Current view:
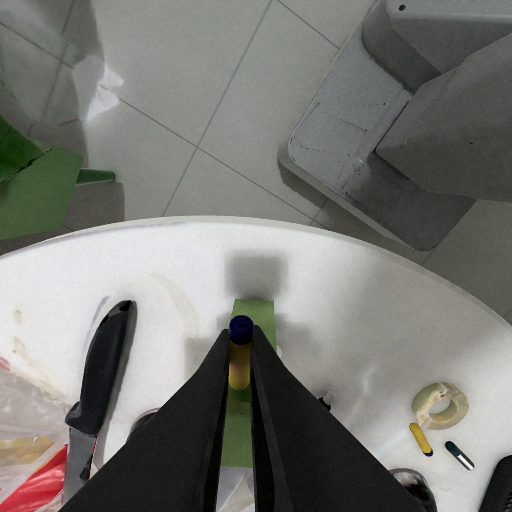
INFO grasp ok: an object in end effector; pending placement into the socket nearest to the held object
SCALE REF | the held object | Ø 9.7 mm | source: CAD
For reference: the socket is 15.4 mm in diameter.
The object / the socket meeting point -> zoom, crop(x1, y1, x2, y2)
crop(180, 310, 320, 450)
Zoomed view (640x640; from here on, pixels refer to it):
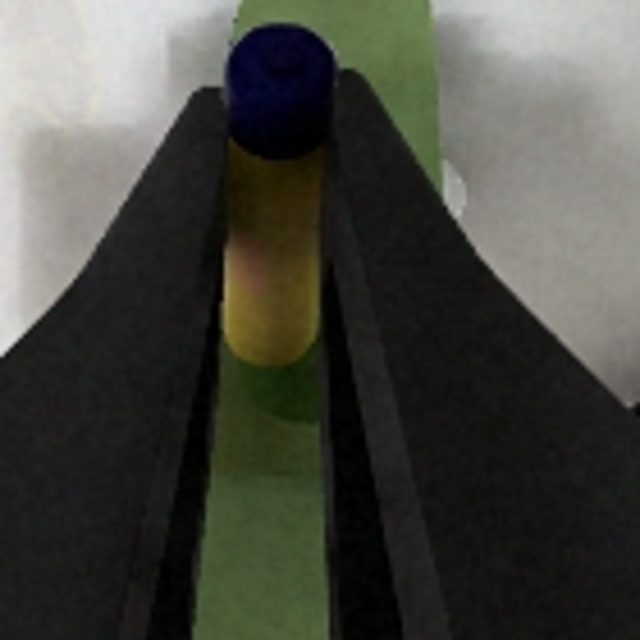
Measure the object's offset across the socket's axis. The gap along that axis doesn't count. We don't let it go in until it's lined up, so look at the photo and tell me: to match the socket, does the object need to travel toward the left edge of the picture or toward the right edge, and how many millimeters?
Toward the right edge, 4.1 mm
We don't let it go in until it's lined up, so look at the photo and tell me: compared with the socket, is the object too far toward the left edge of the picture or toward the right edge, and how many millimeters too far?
Toward the left edge, 4.1 mm
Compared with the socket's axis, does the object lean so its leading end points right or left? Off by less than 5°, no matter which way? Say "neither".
neither
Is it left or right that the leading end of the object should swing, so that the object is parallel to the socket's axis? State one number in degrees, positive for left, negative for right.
-1
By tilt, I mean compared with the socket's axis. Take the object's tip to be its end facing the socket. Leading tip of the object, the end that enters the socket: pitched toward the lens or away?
Away
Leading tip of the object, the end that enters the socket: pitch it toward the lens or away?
Toward the lens
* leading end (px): [270, 323]
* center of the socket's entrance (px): [309, 361]
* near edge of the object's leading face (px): [268, 371]
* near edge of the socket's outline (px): [309, 424]
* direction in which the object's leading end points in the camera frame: [-0.06, 0.81, 0.58]
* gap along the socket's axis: 4.1 mm
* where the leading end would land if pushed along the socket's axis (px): [269, 355]
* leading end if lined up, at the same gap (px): [310, 329]
